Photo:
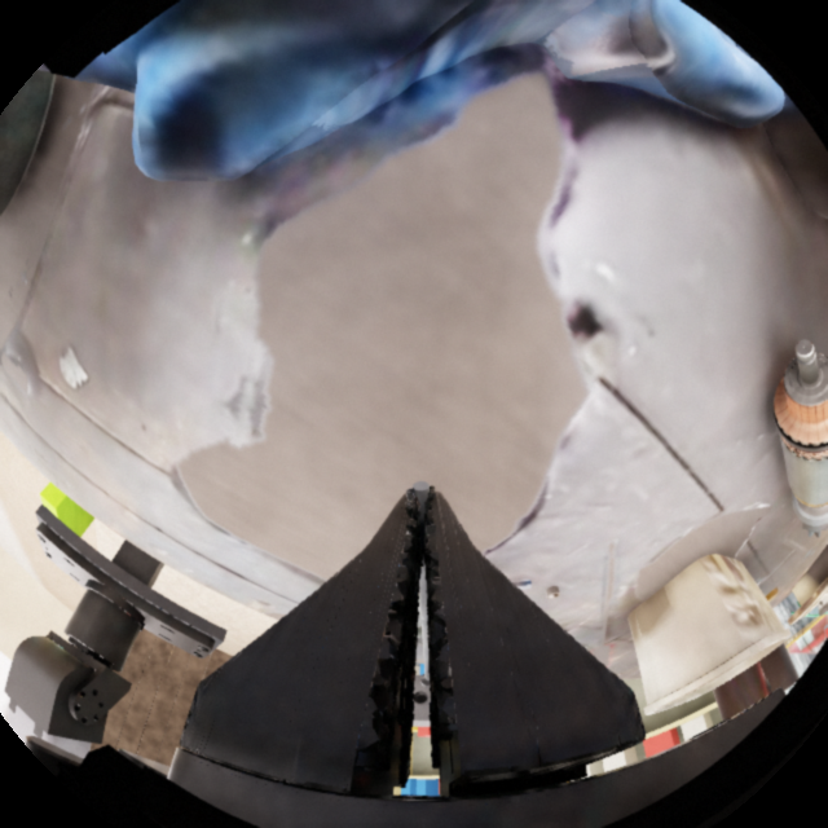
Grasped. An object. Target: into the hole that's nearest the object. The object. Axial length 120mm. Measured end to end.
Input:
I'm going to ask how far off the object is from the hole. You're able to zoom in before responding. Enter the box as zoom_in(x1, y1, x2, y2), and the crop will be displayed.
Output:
zoom_in(370, 620, 500, 750)
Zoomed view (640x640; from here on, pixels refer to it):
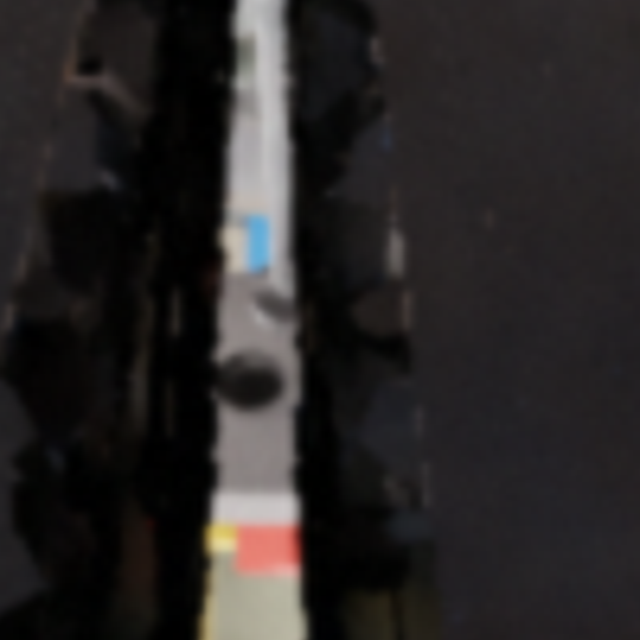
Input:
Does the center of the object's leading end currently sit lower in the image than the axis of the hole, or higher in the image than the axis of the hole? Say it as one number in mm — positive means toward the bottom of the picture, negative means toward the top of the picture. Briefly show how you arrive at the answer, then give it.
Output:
Leading end at (293, 305), hole at (249, 380)
Gap along the axis ≈ 42.9 mm
Pushed straight in, it lands at (303, 393)
Its miss has a component of 14.7 px toward the bottom of the picture
Scale that way ≈ 7.39 px/mm
Offset = 14.7 / 7.39 = 2.0 mm
Answer: 2.0
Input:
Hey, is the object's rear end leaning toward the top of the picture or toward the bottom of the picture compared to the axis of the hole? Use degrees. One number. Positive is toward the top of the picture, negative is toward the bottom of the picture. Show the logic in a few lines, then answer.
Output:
Leading end at (293, 305)
50 mm back along its center line: (275, 70)
If it were straight, that would be at (274, 135)
The difference has a component of 66.5 px toward the top of the picture
At about 11.43 px/mm, that's 66.5 / 11.43 = 5.8 mm
Its rear end leans asin(5.8 / 50) = 7° that way, so its leading end points toward the bottom of the picture
Answer: 7
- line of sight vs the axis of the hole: 14 deg
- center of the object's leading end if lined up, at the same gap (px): (228, 289)
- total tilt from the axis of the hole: 7 deg
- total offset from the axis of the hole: 6.6 mm
